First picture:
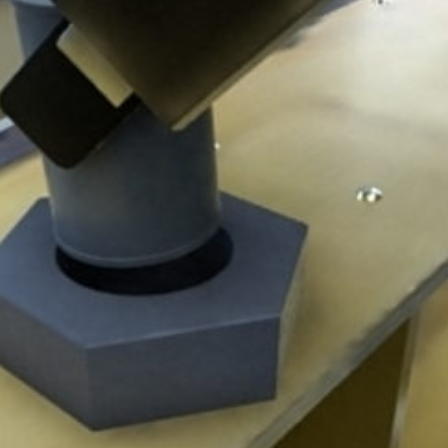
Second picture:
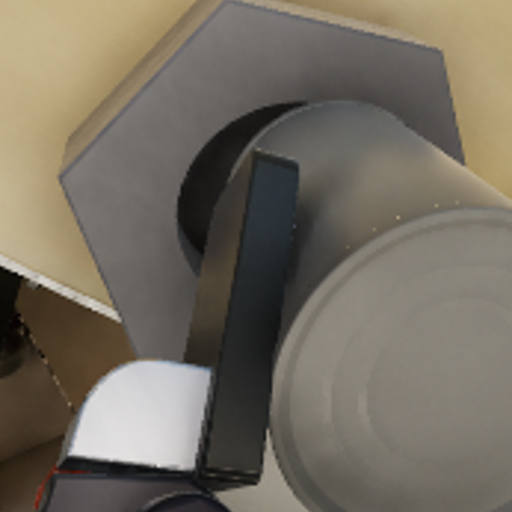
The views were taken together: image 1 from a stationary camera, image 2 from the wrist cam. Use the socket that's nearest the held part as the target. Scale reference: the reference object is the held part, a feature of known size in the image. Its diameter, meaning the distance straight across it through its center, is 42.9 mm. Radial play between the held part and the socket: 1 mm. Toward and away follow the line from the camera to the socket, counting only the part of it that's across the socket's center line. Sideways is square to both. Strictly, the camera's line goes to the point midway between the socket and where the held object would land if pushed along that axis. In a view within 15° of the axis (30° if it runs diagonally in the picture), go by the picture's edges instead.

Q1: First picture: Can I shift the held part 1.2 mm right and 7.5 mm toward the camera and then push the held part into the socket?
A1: Not yet. Swing the held part's rear end 4.4 deg right and 2.2 deg away from the camera, pivoting on its leading end. Then make that move, and slide it straight in.
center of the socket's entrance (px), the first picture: (143, 248)
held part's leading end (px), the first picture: (137, 221)
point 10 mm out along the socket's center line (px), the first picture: (142, 212)
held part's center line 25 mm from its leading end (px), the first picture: (125, 131)
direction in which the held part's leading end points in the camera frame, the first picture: [0.14, 0.79, 0.59]
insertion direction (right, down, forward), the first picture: [0.06, 0.82, 0.57]
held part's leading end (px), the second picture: (333, 206)
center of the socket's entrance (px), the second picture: (292, 211)
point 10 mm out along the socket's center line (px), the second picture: (304, 232)
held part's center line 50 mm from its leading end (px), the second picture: (421, 335)
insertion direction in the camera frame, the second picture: [-0.29, -0.28, 0.91]
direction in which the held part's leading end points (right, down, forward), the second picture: [-0.25, -0.21, 0.94]
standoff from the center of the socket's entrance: 3.6 mm
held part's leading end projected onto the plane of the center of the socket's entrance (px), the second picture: (329, 199)
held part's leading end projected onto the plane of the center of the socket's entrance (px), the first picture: (138, 234)

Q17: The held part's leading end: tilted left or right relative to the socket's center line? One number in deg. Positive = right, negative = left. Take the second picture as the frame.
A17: +0.2
